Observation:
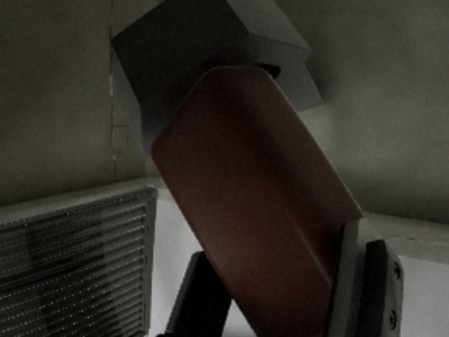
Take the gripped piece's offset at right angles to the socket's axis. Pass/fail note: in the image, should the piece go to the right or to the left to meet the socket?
To the right
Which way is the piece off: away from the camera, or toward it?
toward
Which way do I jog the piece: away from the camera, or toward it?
away
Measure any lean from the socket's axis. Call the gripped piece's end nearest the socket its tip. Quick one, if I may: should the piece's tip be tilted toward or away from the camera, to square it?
Away
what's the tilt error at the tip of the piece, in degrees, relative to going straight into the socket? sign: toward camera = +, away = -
+1.8°
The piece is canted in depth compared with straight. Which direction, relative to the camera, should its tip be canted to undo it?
Away from the camera
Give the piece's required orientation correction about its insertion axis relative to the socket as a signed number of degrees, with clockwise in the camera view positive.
2.7°
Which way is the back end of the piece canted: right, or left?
It's canted right.
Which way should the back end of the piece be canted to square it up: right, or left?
It should be canted left.
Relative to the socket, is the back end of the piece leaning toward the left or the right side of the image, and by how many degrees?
Toward the right side, 2.3 degrees
